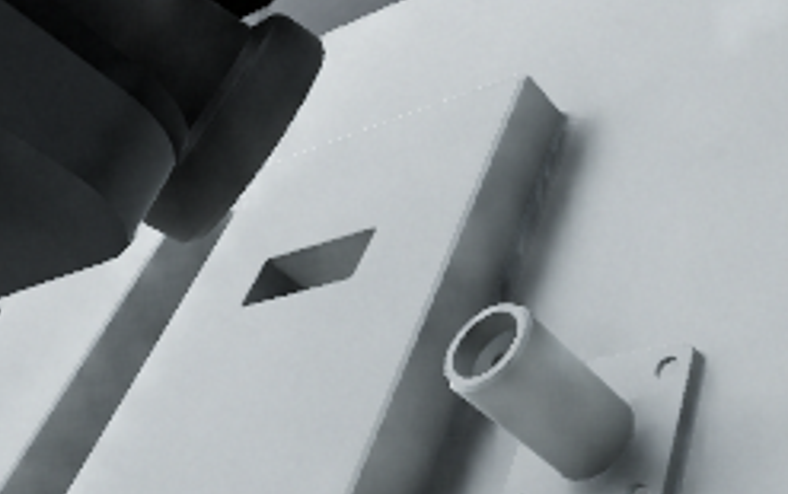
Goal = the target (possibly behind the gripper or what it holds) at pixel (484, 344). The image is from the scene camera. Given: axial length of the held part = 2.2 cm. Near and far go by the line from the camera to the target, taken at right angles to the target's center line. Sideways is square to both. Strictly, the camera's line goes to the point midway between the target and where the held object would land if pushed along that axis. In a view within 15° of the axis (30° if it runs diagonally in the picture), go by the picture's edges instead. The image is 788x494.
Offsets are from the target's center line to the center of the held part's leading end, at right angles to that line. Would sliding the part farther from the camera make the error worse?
No
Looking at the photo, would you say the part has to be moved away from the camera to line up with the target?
Yes
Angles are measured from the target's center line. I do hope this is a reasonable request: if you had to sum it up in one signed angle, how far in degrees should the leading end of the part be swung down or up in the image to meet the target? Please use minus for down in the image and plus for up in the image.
-11°
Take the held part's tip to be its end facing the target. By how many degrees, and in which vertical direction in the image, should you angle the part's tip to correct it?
11° down
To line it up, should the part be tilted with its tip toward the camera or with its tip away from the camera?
Tilt it 12° with its tip away from the camera.
